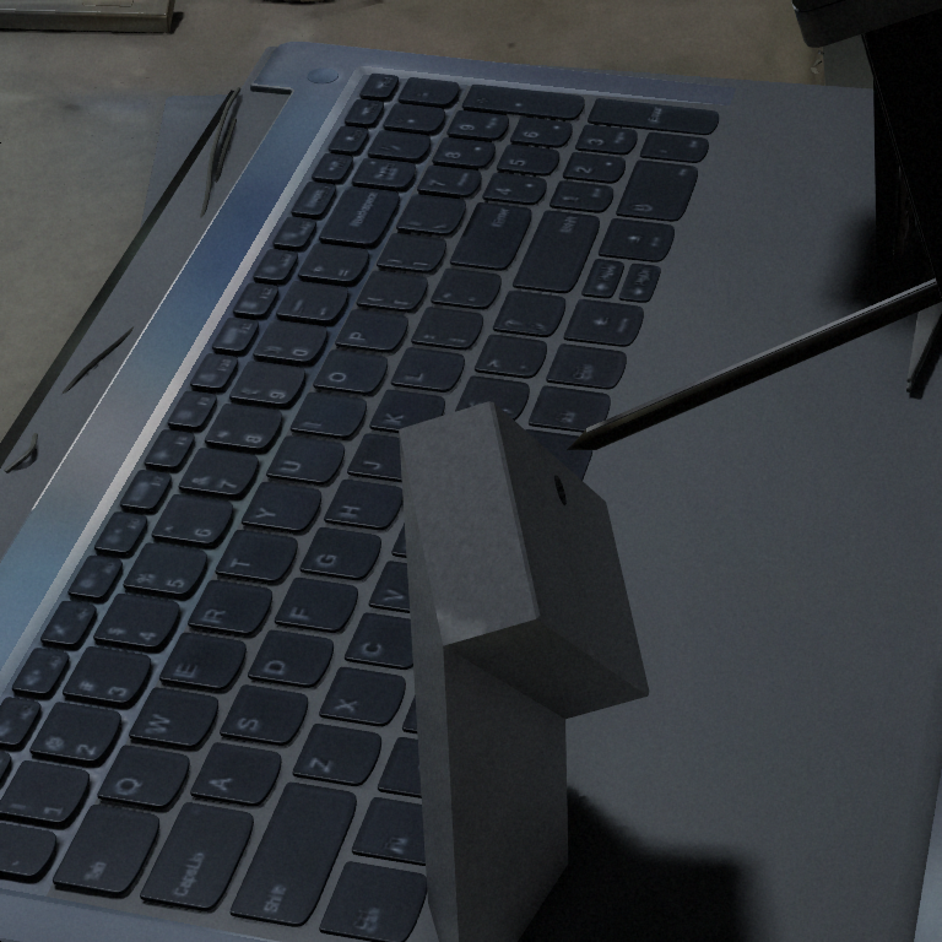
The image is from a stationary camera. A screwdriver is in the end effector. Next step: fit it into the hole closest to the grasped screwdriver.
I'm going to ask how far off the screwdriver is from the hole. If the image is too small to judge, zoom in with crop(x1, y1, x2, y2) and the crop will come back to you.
crop(420, 310, 730, 620)
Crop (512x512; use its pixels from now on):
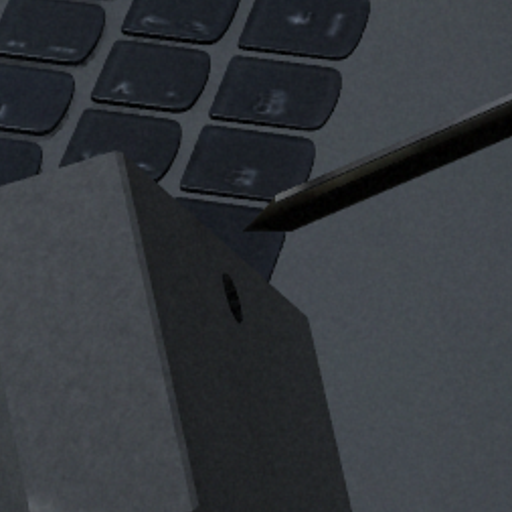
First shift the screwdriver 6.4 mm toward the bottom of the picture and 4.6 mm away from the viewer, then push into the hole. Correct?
Not yet. Tilt the screwdriver's tail end 6.2° toward the bottom of the picture, pivoting on its leading end. Then make that move, and guide it straight in.
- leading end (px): (242, 231)
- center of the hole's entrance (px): (232, 296)
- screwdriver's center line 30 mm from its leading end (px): (496, 122)
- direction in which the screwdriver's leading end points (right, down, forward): [-0.90, 0.38, 0.22]
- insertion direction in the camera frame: [-0.93, 0.28, 0.24]
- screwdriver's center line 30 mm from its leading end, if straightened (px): (506, 151)
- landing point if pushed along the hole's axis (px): (206, 242)
